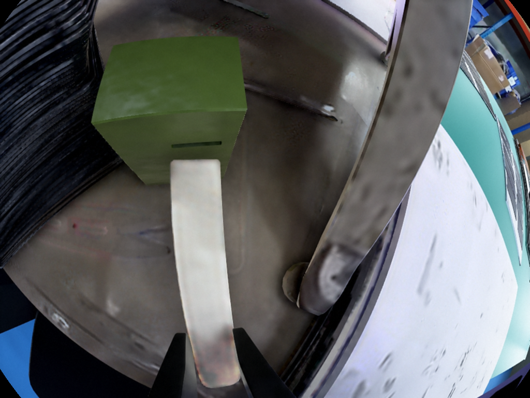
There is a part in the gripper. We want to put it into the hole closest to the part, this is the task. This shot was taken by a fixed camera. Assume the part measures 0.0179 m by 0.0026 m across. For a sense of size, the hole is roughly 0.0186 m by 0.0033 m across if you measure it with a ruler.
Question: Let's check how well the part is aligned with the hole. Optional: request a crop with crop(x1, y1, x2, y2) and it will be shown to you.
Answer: crop(70, 70, 360, 360)
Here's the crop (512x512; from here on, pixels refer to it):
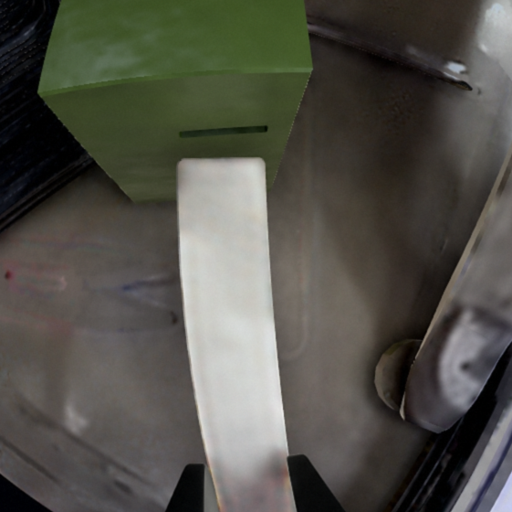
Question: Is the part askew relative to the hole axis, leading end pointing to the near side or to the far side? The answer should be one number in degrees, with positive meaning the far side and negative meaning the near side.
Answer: -8
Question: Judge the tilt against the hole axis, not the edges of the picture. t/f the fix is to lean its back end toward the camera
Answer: true
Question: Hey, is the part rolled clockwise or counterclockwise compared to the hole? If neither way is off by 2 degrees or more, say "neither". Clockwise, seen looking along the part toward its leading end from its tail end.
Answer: clockwise
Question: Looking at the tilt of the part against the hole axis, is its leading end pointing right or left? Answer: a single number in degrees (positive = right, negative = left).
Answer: 2
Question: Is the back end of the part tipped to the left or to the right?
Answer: left
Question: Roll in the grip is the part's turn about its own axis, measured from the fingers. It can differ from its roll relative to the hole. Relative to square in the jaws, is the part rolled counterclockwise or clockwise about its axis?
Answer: clockwise
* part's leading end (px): [220, 158]
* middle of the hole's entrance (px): [223, 131]
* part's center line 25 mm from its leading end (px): [226, 284]
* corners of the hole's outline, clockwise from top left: [178, 131], [268, 125], [267, 132], [180, 138]
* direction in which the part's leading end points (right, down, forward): [-0.06, -1.00, 0.04]
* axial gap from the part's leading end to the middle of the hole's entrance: 6.0 mm
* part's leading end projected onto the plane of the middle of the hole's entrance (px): [219, 131]
